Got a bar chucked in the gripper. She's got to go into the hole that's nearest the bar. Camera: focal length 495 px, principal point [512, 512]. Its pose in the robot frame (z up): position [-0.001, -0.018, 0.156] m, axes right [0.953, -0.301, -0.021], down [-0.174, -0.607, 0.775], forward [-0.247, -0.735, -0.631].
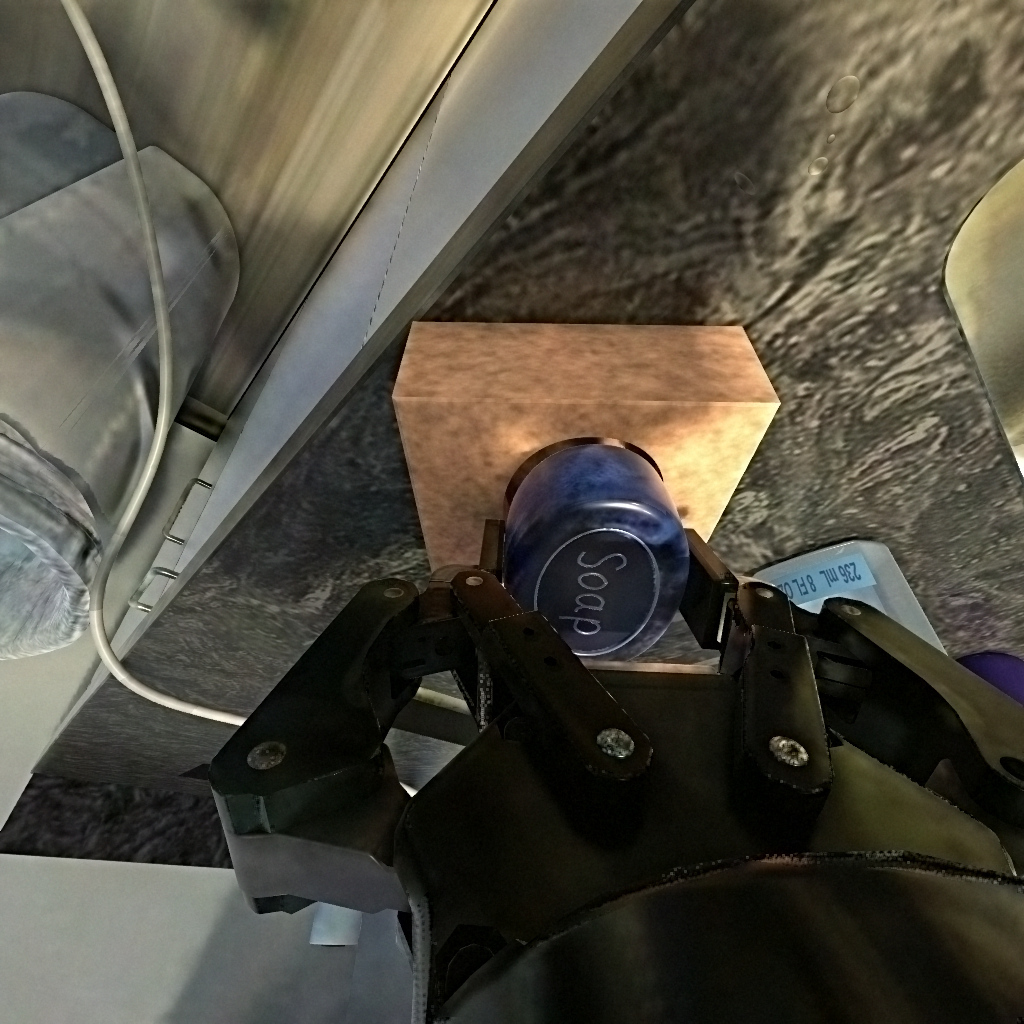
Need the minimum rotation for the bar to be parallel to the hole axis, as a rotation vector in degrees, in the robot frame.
[13, -5, 0]
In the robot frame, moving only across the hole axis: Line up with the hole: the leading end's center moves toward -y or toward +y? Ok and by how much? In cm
0.52 cm -y
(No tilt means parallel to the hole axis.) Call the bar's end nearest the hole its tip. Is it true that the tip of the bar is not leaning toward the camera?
Yes
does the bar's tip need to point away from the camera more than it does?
no
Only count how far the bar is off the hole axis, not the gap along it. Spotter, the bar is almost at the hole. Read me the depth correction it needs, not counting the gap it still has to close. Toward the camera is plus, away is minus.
-5.4 mm
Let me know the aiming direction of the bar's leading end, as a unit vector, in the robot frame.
[-0.09, -0.23, -0.97]
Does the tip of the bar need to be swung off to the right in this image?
Yes.
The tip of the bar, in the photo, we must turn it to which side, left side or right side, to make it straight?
right
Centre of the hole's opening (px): [580, 515]
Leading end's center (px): [584, 536]
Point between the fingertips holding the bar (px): [582, 548]
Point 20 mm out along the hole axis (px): [584, 560]
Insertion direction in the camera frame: [0.02, -0.78, 0.63]
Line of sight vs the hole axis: 51.5°
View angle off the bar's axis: 40.2°
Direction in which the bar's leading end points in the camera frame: [0.00, -0.60, 0.80]
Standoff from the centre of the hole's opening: 1.35 cm
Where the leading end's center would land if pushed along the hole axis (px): [581, 505]
